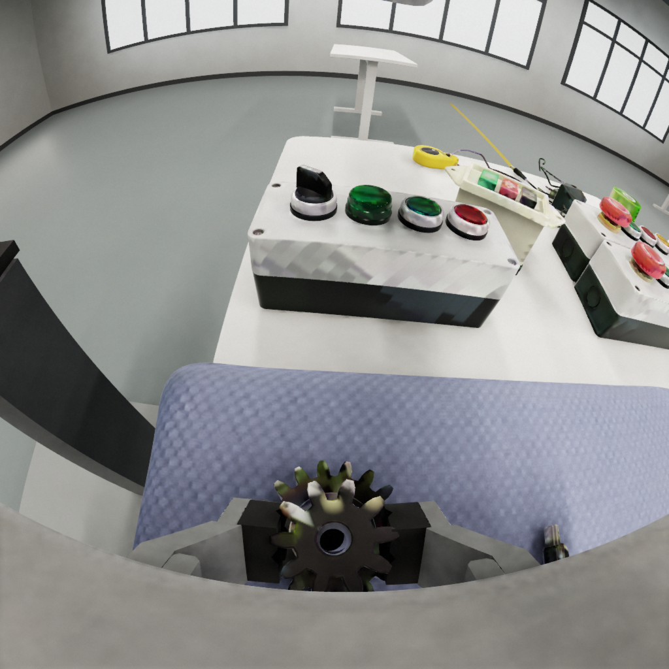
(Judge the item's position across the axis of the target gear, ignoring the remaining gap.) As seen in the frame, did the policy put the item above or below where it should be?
Below

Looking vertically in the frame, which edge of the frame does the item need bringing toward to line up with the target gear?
The top edge

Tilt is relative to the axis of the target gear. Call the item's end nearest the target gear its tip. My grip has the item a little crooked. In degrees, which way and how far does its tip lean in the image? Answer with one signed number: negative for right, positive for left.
-3.6°

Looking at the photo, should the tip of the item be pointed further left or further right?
It should be pointed further left.
